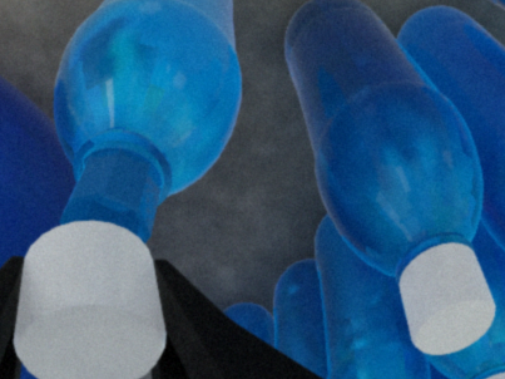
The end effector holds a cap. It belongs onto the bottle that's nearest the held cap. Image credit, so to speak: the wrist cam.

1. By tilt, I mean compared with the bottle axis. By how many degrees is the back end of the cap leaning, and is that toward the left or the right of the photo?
13.6°, toward the right.
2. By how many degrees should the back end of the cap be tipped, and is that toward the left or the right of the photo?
13.6°, toward the left.
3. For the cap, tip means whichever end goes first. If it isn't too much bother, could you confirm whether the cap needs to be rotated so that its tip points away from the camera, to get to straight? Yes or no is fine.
No
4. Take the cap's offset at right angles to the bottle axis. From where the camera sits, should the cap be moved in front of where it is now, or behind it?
behind
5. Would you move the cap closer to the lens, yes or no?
No
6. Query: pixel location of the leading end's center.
x=88, y=273
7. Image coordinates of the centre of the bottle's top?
x=104, y=228
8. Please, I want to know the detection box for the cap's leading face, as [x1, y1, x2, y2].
[22, 220, 153, 317]
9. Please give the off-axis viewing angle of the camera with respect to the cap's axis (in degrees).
42.4
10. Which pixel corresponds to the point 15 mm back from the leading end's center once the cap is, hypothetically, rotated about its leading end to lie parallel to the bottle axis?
x=70, y=323
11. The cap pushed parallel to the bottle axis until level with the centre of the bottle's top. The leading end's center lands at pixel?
x=107, y=216
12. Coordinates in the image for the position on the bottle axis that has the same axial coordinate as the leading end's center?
x=85, y=285
